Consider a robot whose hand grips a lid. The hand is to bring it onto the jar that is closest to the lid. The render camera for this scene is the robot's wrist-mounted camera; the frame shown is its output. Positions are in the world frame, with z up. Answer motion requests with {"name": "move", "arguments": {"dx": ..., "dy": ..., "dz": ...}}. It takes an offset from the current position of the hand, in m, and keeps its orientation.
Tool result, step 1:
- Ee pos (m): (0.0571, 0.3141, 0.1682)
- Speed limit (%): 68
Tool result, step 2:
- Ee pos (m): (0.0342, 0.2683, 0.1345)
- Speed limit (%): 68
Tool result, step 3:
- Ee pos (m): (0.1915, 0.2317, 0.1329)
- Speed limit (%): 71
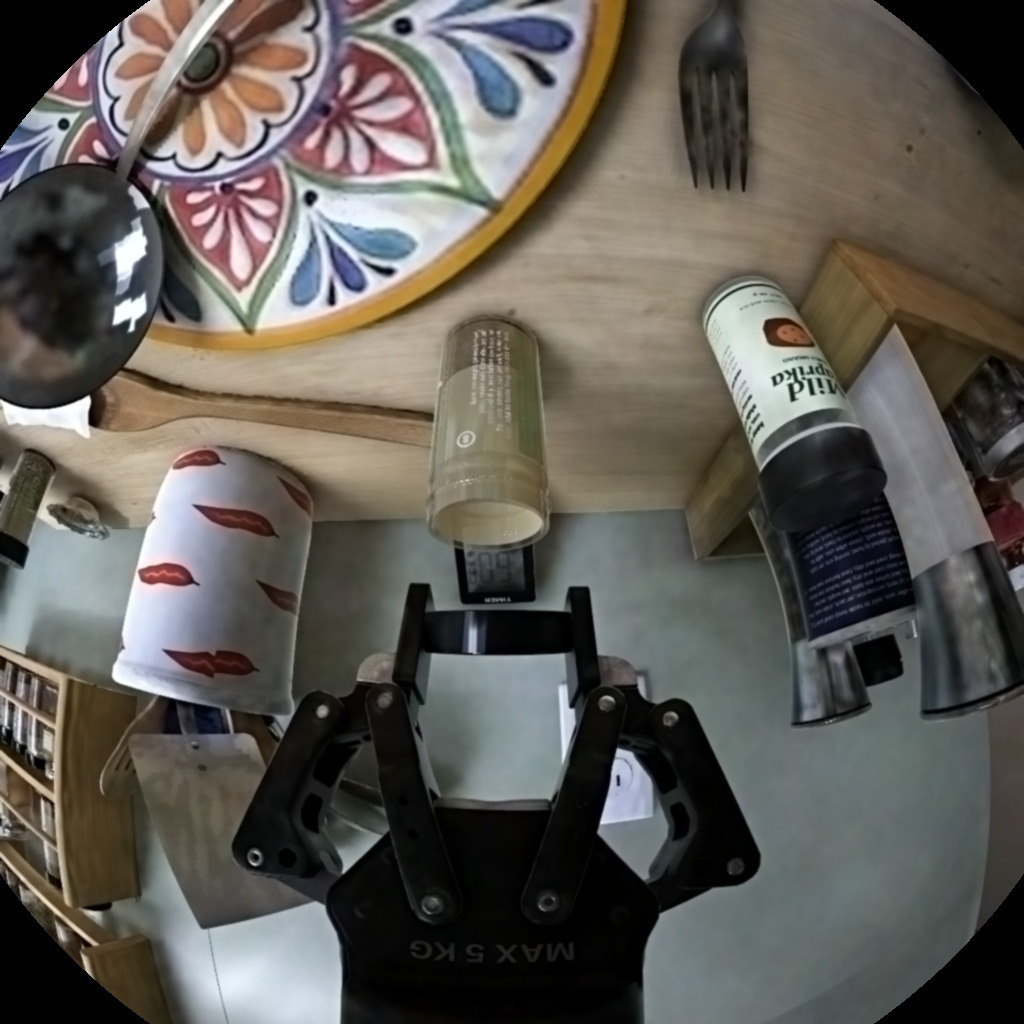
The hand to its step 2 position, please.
{"name": "move", "arguments": {"dx": -0.1573, "dy": 0.0366, "dz": 0.0016}}

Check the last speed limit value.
71%

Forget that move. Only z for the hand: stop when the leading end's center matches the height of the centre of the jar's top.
{"name": "move", "arguments": {"dx": 0.0000, "dy": 0.0000, "dz": -0.0329}}

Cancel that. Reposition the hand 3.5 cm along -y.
{"name": "move", "arguments": {"dx": 0.0000, "dy": -0.0350, "dz": 0.0000}}
